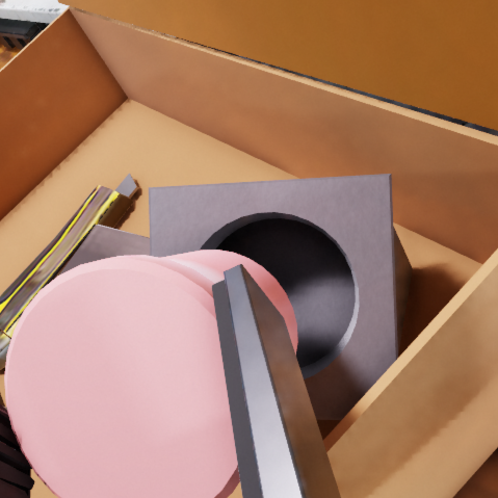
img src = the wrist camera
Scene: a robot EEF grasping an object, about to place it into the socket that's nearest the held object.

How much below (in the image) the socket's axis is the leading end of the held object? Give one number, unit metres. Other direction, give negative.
0.011
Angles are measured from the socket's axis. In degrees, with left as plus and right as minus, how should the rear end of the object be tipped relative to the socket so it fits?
-5.6°
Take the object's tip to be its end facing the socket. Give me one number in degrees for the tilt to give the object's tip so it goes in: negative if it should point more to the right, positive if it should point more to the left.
+5.6°
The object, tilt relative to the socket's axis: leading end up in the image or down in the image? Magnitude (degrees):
5.1° up
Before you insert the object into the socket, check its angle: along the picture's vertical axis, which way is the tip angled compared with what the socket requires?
Up
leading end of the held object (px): (213, 332)
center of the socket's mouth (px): (269, 298)
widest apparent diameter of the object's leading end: 168 px
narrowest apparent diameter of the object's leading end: 157 px
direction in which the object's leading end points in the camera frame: [0.33, -0.07, 0.94]
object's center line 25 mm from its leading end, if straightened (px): (198, 341)
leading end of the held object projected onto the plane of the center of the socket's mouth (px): (216, 331)
